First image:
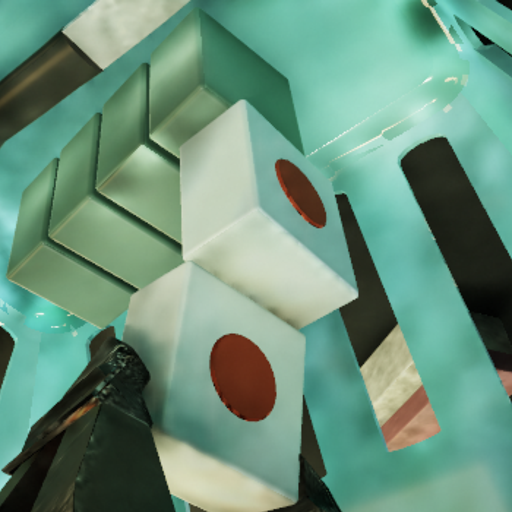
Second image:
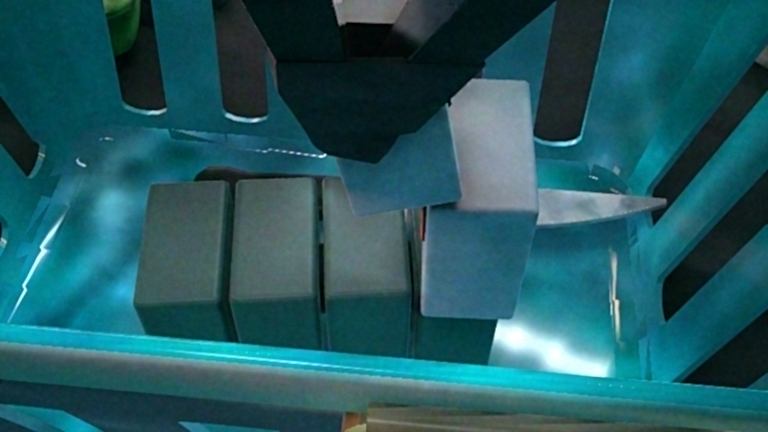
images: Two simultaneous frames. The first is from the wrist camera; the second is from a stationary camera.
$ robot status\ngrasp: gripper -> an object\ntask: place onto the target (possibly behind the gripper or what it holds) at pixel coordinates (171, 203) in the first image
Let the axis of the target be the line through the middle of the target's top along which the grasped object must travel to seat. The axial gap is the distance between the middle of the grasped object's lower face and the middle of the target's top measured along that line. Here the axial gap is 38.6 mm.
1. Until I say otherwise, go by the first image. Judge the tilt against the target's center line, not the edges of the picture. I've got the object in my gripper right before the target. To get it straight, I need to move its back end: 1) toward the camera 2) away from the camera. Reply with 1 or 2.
1
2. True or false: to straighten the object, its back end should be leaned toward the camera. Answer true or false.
true
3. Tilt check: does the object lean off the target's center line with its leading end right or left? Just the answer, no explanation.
Right
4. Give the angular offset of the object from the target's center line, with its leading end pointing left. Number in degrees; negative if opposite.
-9.4
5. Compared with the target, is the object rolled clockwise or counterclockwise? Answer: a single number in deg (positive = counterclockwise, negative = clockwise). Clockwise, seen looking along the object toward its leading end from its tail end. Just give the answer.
0.2
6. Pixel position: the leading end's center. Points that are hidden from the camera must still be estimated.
(218, 313)
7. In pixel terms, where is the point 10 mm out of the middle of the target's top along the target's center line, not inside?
(171, 229)
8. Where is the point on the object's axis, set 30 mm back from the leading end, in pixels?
(202, 437)
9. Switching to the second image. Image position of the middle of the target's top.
(365, 231)
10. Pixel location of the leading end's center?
(402, 142)
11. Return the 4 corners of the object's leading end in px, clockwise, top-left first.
(348, 90), (444, 73), (463, 202), (354, 220)
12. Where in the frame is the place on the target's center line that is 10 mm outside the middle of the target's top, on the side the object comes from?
(364, 205)
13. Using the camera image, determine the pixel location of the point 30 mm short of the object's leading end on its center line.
(372, 20)
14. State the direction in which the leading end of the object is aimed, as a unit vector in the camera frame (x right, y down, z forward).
[0.18, 0.62, 0.76]
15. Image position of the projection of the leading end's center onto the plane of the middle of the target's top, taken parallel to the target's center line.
(397, 255)
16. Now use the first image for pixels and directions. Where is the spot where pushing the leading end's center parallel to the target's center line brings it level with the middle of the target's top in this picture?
(210, 201)
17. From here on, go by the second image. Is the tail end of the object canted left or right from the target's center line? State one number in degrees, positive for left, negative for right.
11.2
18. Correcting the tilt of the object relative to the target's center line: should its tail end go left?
No
